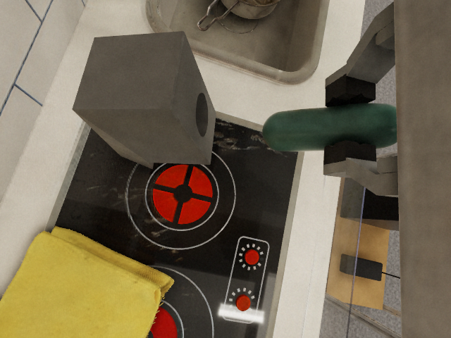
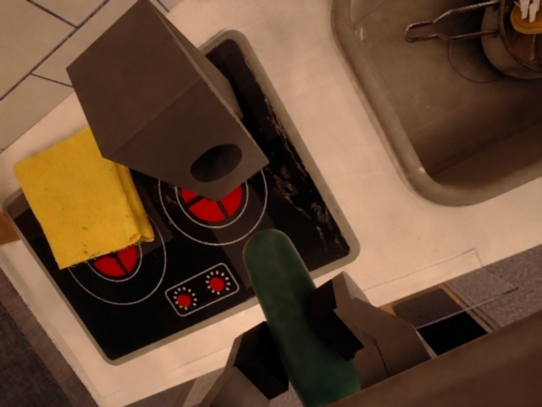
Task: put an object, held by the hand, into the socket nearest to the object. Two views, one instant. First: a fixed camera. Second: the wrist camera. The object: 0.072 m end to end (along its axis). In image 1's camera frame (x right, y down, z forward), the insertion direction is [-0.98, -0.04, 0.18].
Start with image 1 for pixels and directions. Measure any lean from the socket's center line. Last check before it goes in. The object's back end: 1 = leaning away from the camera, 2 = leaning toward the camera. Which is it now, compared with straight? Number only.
2
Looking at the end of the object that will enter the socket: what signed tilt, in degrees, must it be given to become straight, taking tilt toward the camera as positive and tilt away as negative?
13.4°
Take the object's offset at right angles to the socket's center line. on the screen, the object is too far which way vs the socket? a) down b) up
a
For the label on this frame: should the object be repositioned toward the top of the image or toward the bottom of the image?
Top
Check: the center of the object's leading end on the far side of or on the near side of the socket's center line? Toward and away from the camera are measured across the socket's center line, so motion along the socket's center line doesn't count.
far side
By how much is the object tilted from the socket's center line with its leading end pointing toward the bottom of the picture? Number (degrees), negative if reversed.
3.8
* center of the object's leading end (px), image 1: [263, 132]
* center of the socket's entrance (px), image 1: [202, 114]
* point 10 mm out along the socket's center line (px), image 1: [219, 114]
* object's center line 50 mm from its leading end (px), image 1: [356, 127]
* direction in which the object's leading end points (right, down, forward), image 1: [-0.91, -0.01, 0.41]
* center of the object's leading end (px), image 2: [259, 234]
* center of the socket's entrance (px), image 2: [217, 163]
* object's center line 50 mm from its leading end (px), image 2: [312, 347]
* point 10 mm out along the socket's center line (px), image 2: [228, 180]
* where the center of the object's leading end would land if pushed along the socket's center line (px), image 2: [225, 178]
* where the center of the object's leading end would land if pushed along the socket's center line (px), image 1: [207, 131]
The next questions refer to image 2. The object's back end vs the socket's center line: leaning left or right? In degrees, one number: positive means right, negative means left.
-5.9
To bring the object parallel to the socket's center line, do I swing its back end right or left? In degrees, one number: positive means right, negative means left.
5.9
